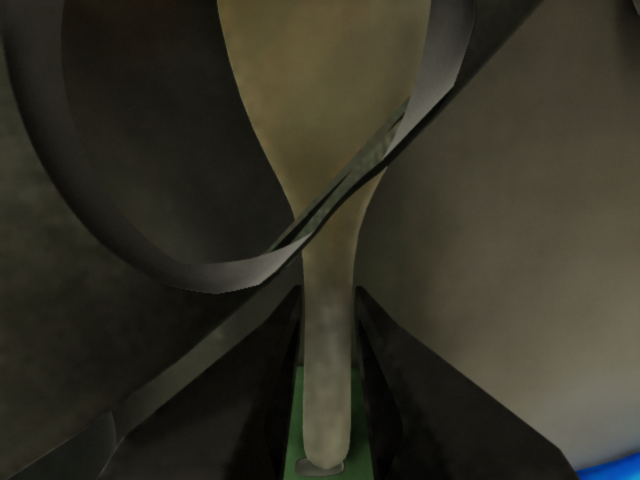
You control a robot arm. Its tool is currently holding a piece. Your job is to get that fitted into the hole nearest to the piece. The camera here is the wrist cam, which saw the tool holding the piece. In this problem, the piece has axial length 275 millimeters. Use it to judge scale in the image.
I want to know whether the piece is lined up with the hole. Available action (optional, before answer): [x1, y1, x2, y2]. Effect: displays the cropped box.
[220, 300, 400, 480]
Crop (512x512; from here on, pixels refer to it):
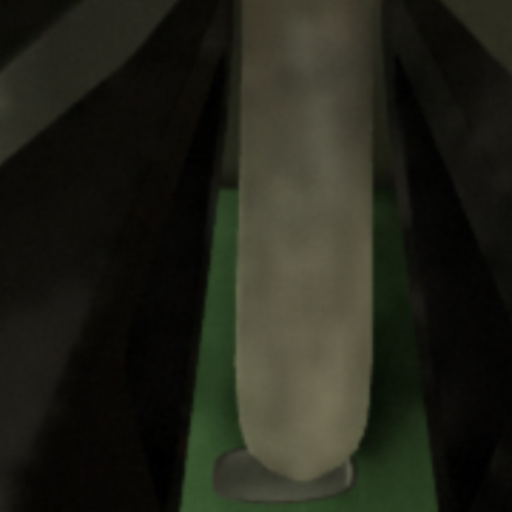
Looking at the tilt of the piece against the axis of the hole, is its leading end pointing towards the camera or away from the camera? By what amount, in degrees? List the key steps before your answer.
Leading end at (302, 457)
50 mm back along its center line: (305, 256)
If it were straight, that would be at (306, 284)
The difference has a component of 29.3 px away from the camera
At about 5.47 px/mm, that's 29.3 / 5.47 = 5.4 mm
Its tail end leans asin(5.4 / 50) = 6° that way, so its leading end points towards the camera
Answer: 6° towards
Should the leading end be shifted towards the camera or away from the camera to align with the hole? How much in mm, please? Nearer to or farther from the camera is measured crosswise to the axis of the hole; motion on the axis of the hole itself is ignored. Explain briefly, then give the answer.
Leading end at (302, 457), hole at (284, 471)
Gap along the axis ≈ 1.2 mm
Pushed straight in, it lands at (302, 460)
Its miss has a component of 11.7 px away from the camera
Scale that way ≈ 6.28 px/mm
Offset = 11.7 / 6.28 = 1.9 mm
Answer: 1.9 mm towards
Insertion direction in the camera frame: [0.00, 0.94, 0.34]
